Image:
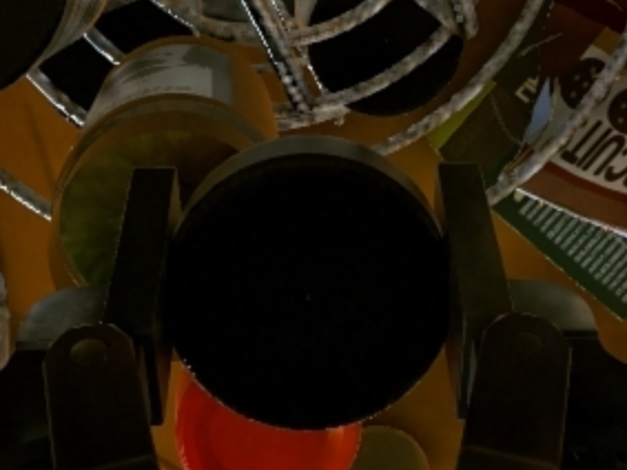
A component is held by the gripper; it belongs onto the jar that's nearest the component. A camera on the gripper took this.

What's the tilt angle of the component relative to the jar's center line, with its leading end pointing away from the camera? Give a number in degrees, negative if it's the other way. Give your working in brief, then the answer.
If it were straight, the component would be seen about 22° from end-on
It's seen about 21° from end-on
Its back end leans 22 - 21 = 1° closer to the camera, so its leading end points farther from the camera
Final answer: 1

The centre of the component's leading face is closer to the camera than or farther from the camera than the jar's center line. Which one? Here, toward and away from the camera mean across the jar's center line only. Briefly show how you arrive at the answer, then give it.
Leading end at (308, 267), jar at (173, 222)
Gap along the axis ≈ 17.1 mm
Pushed straight on, it lands at (300, 231)
Its miss has a component of 17.1 px farther from the camera
Scale that way ≈ 5.37 px/mm
Offset = 17.1 / 5.37 = 3.2 mm
Final answer: farther

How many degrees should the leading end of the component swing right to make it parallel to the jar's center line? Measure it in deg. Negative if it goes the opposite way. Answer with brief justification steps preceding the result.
Leading end at (308, 267)
10 mm back along its center line: (308, 291)
If it were straight, that would be at (313, 291)
The difference has a component of 5.1 px left
At about 6.46 px/mm, that's 5.1 / 6.46 = 0.8 mm
Its back end leans asin(0.8 / 10) = 5° that way, so its leading end points right
Final answer: -5

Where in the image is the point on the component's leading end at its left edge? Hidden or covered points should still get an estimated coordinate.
(170, 273)

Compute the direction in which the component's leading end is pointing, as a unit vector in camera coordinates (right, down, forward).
[-0.01, -0.17, 0.99]

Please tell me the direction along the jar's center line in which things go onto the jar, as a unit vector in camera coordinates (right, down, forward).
[-0.09, -0.18, 0.98]
